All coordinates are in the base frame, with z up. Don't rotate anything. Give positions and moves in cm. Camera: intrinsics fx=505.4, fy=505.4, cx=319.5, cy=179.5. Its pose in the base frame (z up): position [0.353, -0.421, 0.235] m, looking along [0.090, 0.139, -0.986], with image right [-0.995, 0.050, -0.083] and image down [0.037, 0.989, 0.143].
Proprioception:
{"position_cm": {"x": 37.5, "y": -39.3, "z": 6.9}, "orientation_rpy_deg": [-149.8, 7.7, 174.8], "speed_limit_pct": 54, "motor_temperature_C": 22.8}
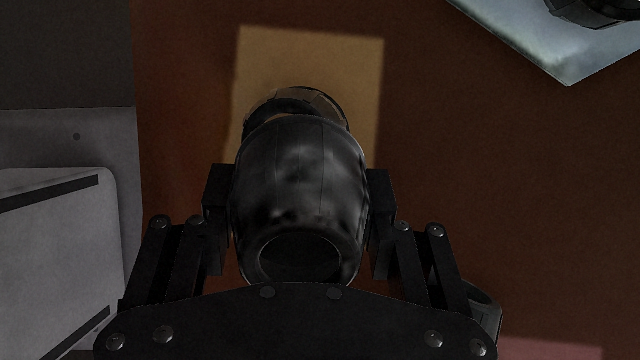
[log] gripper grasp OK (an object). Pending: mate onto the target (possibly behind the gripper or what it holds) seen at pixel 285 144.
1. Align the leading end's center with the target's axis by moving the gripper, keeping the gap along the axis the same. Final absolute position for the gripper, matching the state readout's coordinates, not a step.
{"x": 38.2, "y": -40.2, "z": 6.9}
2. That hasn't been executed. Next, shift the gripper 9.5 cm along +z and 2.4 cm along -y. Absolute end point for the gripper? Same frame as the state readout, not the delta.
{"x": 37.5, "y": -41.7, "z": 16.4}
